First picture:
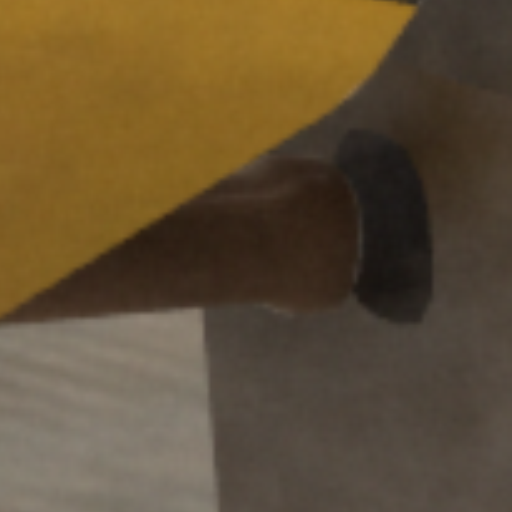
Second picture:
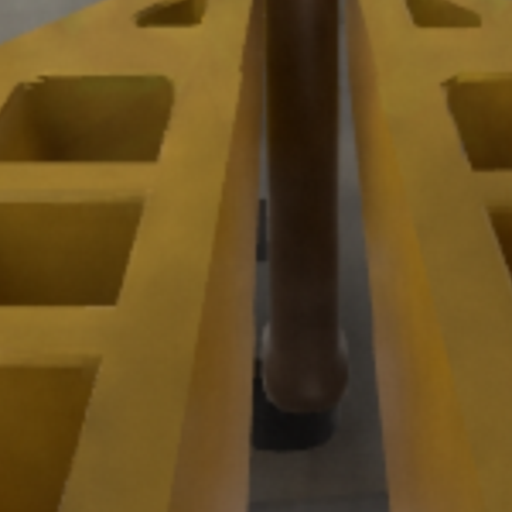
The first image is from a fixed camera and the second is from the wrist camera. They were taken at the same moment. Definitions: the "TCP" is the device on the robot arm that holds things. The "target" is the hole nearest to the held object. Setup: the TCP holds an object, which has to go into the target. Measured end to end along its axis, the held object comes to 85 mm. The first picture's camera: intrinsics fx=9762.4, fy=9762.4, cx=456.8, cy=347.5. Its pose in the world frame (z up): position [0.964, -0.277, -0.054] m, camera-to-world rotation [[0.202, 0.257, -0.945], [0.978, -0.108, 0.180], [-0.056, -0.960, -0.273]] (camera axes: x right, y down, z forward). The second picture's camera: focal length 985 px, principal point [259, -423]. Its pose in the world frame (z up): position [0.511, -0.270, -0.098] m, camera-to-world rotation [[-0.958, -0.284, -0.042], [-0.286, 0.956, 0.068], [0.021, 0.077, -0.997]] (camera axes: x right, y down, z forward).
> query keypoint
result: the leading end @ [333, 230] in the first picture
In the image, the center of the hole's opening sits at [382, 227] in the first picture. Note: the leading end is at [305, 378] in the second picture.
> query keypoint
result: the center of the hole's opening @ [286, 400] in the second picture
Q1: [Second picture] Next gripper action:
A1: Tilt the object's tail end 5.9 deg away from the viewer, pivoting on its leading end. Move the object 1.8 mm to the left. Then slide it straight in.
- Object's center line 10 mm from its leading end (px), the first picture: [162, 245]
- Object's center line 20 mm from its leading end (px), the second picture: [303, 194]
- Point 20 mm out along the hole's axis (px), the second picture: [280, 200]
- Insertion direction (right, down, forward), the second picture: [0.03, 1.00, 0.08]
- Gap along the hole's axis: 1.9 mm
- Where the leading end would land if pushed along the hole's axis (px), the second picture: [305, 397]
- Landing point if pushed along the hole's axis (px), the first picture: [365, 224]
